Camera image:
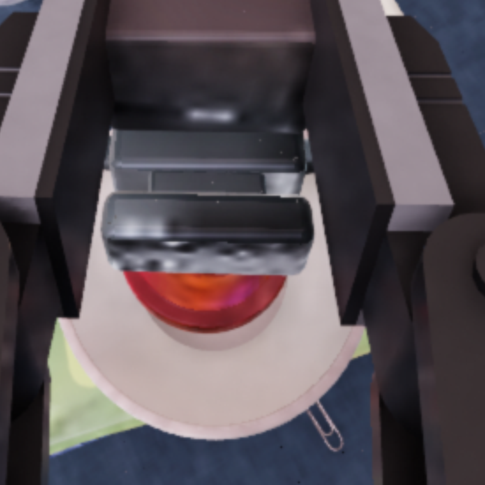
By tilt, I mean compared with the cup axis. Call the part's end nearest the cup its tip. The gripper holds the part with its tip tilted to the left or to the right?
The tip is tilted to the left.
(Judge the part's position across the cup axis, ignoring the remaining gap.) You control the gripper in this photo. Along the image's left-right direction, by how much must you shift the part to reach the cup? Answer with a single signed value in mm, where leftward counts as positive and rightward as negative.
-1 mm
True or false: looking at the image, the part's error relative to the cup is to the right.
False
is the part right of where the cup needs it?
no
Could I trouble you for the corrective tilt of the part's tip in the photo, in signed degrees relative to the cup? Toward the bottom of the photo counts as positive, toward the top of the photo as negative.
-19°
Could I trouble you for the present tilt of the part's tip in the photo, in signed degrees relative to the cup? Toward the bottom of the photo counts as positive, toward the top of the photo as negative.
+19°
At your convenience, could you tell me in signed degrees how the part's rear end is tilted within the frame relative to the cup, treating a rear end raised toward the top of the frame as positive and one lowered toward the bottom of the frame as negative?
+19°
